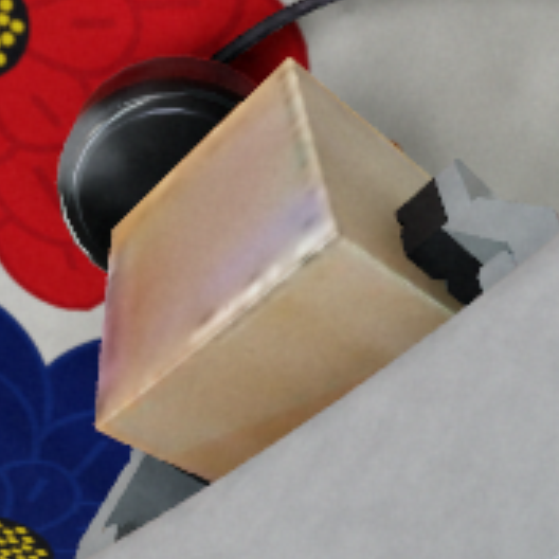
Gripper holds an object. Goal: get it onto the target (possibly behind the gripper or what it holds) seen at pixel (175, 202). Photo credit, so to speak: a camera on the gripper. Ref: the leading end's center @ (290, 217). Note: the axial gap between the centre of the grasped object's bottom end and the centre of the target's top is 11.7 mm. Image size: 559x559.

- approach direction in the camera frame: [-0.09, -0.35, 0.93]
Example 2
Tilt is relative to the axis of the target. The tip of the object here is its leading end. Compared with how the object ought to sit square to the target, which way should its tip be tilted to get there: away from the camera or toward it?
Away from the camera
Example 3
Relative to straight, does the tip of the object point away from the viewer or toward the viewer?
toward
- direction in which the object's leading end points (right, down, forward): [-0.13, -0.48, 0.87]
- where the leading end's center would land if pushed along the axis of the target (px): (286, 194)
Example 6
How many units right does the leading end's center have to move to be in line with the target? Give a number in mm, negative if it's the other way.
-27.4
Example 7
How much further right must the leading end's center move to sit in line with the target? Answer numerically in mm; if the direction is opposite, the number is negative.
-27.4
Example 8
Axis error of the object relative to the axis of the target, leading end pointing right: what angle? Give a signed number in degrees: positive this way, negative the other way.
-2
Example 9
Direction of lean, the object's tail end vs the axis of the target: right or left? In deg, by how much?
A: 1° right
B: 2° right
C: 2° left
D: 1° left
B
